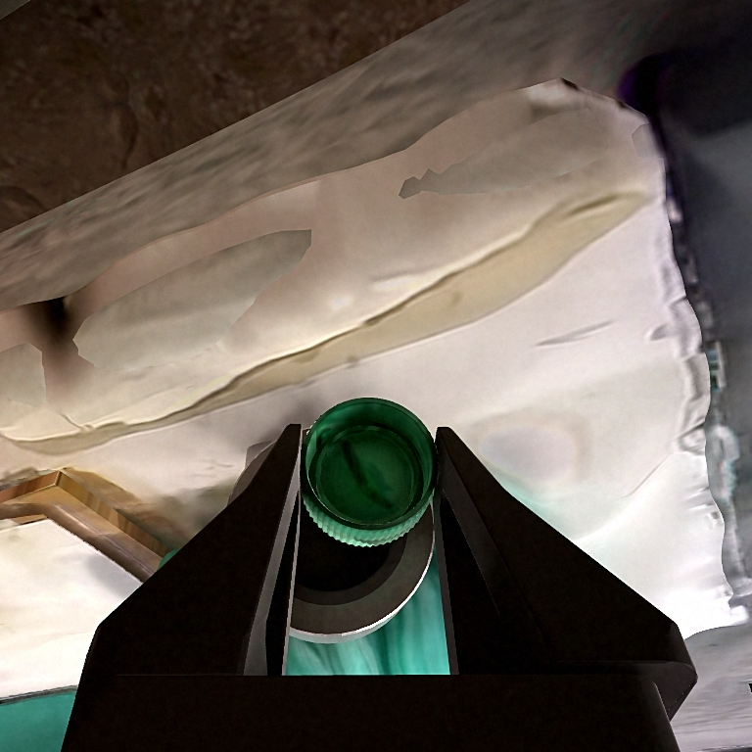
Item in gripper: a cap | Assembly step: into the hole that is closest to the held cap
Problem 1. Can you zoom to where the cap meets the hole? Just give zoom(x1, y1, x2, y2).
zoom(160, 340, 540, 720)
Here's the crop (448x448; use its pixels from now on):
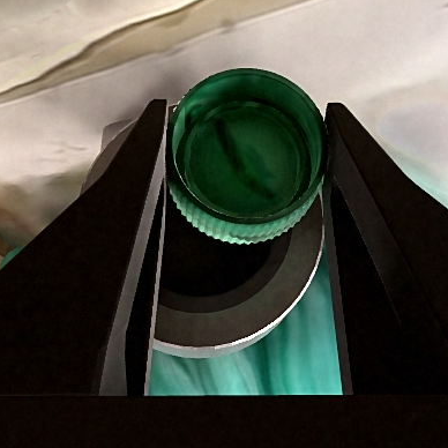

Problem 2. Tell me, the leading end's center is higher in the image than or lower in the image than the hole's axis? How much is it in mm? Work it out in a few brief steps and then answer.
Leading end at (242, 167), hole at (201, 217)
Gap along the axis ≈ 13.4 mm
Pushed straight in, it lands at (240, 184)
Its miss has a component of 33.4 px toward the top of the picture
Scale that way ≈ 4.54 px/mm
Offset = 33.4 / 4.54 = 7.4 mm
Answer: 7.4 mm higher

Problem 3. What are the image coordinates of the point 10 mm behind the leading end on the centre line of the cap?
(245, 153)

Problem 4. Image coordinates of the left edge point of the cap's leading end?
(165, 166)

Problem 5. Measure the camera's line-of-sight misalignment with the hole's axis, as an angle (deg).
12

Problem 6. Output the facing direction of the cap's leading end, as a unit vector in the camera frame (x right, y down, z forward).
[-0.07, 0.41, 0.91]

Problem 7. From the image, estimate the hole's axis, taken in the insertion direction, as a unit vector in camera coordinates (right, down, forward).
[-0.06, 0.41, 0.91]
